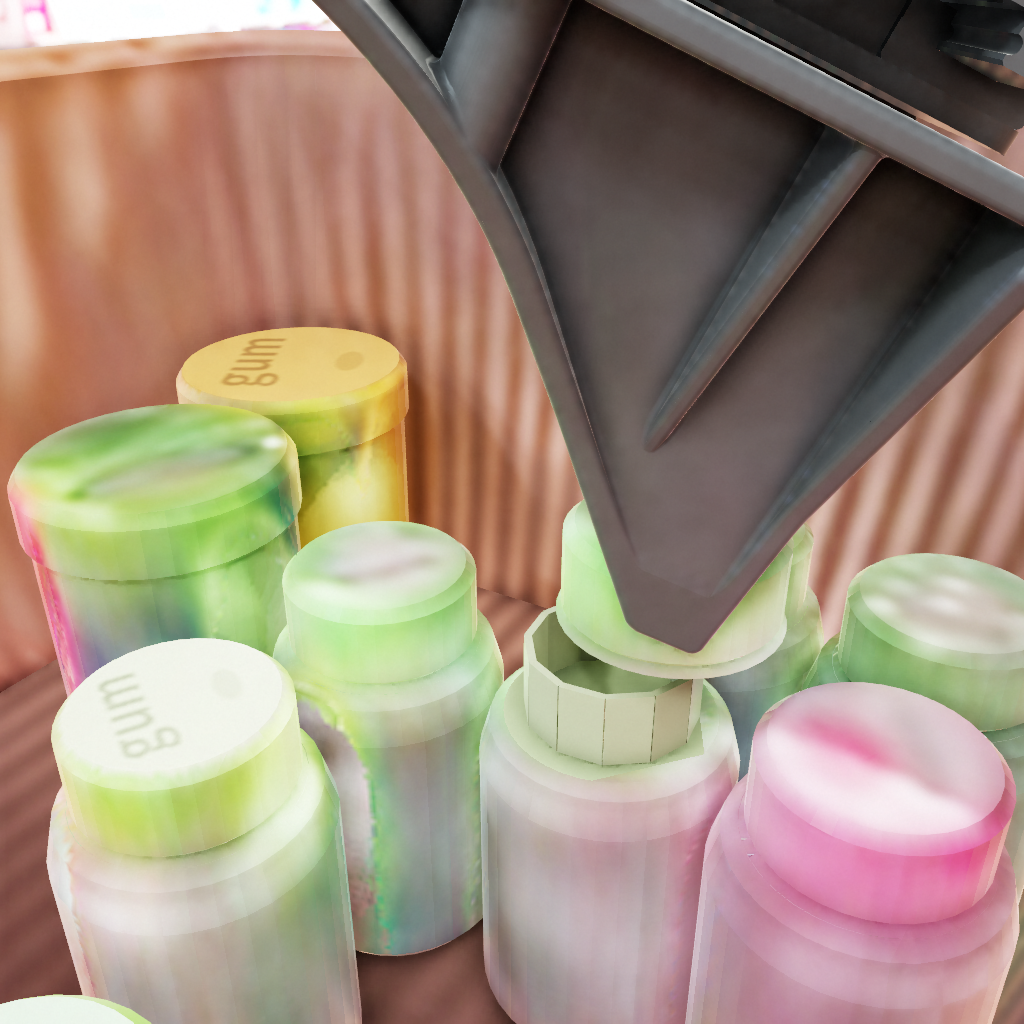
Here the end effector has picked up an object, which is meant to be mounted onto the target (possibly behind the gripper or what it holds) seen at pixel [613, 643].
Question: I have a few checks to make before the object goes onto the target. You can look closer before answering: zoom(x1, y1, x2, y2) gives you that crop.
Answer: zoom(440, 430, 940, 930)
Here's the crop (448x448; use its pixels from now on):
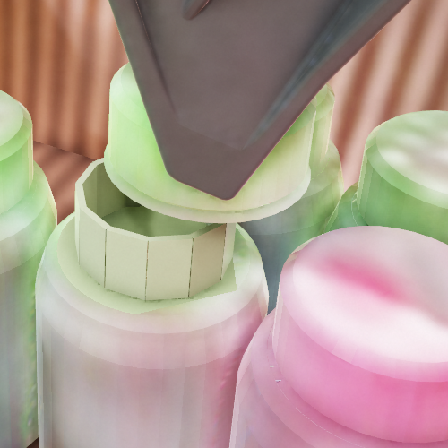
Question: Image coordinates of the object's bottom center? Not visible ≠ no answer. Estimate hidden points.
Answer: [205, 161]
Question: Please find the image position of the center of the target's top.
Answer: [155, 191]
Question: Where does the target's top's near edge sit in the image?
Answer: [150, 241]
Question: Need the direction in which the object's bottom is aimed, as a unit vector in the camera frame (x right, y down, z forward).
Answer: [0.00, 0.88, 0.47]
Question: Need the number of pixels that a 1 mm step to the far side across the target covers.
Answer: 2.9
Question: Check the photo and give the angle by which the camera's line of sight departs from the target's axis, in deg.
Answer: 55
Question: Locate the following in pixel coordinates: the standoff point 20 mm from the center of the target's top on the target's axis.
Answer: [160, 103]
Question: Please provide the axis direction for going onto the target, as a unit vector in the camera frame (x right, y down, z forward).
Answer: [0.00, 0.88, 0.47]
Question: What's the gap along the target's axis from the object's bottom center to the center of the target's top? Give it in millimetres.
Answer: 8.0 mm
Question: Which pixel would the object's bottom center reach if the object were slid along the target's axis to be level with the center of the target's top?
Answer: [203, 195]
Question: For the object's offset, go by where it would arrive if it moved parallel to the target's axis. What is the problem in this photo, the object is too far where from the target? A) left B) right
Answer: B
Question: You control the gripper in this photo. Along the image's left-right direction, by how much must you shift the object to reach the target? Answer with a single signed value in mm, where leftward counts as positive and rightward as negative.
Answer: +9.2 mm
